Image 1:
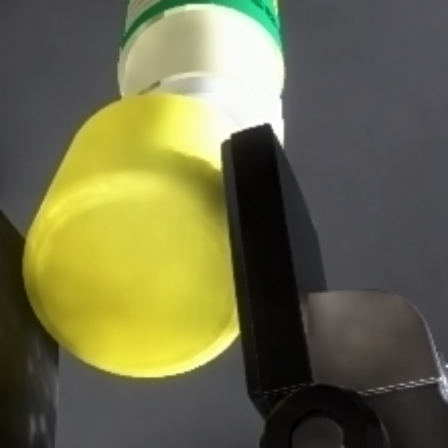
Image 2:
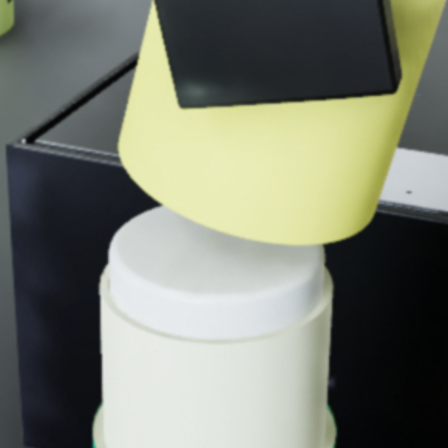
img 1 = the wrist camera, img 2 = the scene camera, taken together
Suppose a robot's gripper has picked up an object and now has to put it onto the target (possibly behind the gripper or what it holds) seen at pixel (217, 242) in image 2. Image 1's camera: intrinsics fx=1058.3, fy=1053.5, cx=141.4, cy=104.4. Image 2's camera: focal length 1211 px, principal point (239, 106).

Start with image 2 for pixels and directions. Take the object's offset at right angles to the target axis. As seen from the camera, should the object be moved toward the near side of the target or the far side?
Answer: near
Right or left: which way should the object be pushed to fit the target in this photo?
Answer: It should be pushed to the left.
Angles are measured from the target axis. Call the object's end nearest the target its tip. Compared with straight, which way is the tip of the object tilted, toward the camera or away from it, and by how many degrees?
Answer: Away from the camera, 4°
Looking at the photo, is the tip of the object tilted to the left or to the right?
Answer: To the left.
